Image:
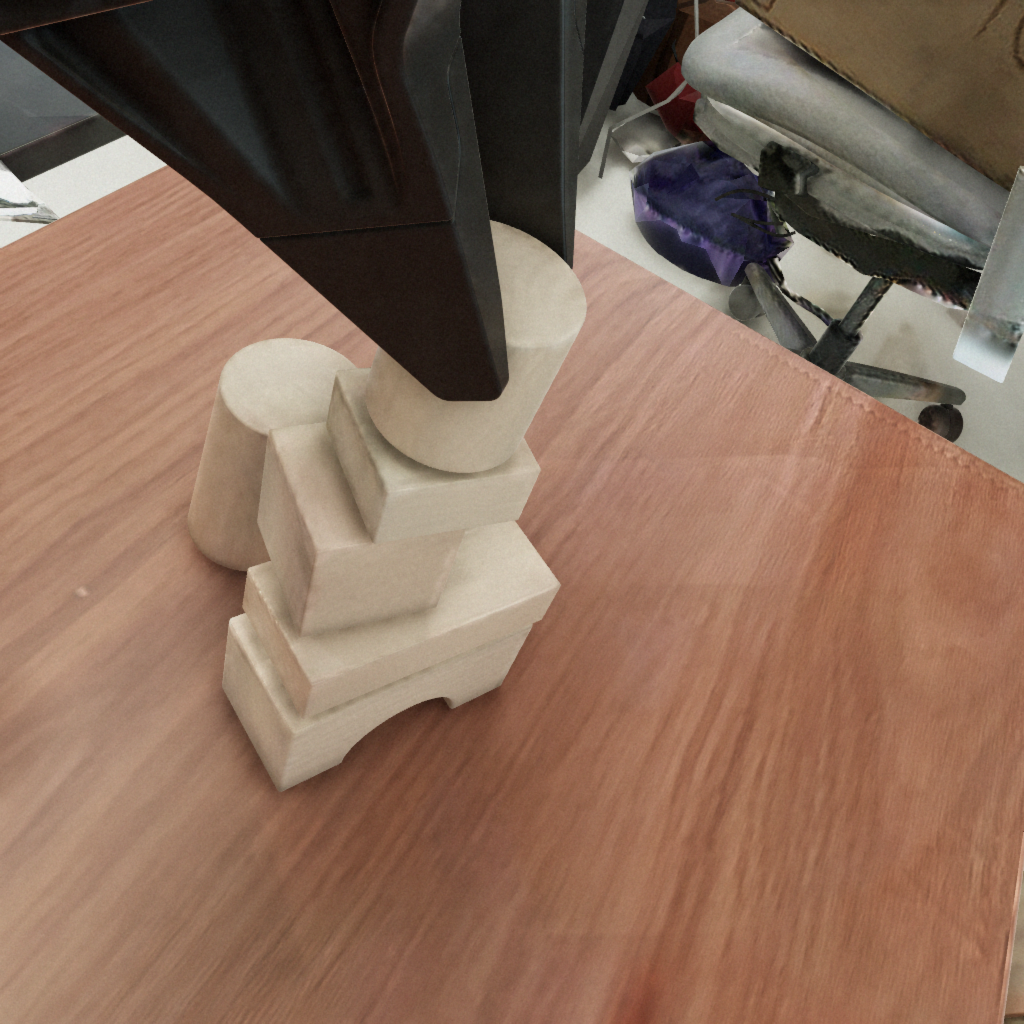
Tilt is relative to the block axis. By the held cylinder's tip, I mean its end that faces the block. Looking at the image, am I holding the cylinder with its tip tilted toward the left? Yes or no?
Yes

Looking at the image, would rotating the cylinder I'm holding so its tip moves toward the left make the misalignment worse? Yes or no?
Yes

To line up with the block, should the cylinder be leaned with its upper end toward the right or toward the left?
Its upper end should be leaned toward the left.
